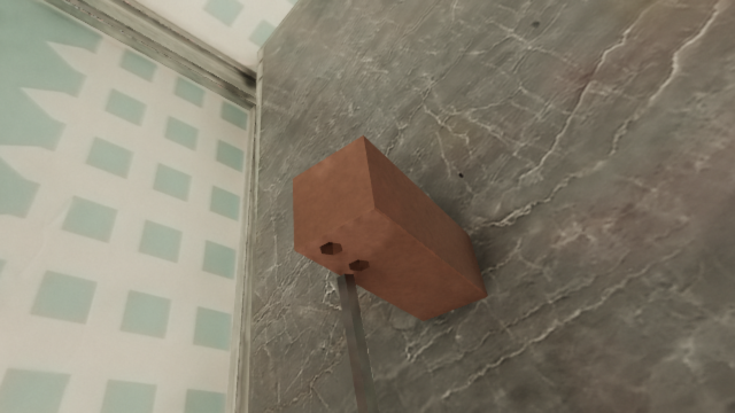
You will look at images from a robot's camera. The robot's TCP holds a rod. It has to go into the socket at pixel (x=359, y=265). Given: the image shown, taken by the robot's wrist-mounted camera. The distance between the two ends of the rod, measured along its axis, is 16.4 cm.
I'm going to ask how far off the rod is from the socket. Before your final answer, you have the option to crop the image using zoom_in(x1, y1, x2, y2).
zoom_in(260, 190, 440, 370)
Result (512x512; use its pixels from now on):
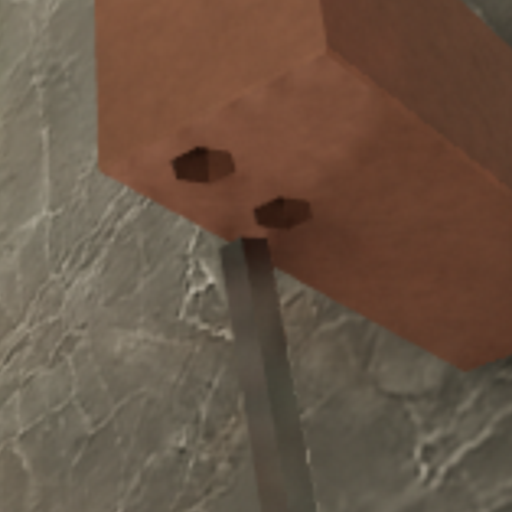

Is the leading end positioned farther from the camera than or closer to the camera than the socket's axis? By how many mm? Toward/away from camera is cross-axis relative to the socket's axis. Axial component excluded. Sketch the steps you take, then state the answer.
Leading end at (245, 250), socket at (282, 213)
Gap along the axis ≈ 4.6 mm
Pushed straight in, it lands at (240, 208)
Its miss has a component of 10.3 px closer to the camera
Scale that way ≈ 5.29 px/mm
Offset = 10.3 / 5.29 = 1.9 mm
Answer: closer, 1.9 mm

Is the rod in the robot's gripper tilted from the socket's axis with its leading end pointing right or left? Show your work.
Leading end at (245, 250)
20 mm back along its center line: (280, 455)
If it were straight, that would be at (265, 459)
The difference has a component of 15.8 px right
At about 11.89 px/mm, that's 15.8 / 11.89 = 1.3 mm
Its rear end leans asin(1.3 / 20) = 4° that way, so its leading end points left
Answer: left

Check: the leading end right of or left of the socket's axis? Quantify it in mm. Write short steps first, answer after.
Leading end at (245, 250), socket at (282, 213)
Gap along the axis ≈ 4.6 mm
Pushed straight in, it lands at (240, 208)
Its miss has a component of 41.2 px left
Scale that way ≈ 10.36 px/mm
Offset = 41.2 / 10.36 = 4.0 mm
Answer: left, 4.0 mm

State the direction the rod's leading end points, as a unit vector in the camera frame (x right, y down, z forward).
[-0.18, -0.77, 0.62]

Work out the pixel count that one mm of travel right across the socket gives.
10.3

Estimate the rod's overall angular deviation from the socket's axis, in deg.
4 degrees
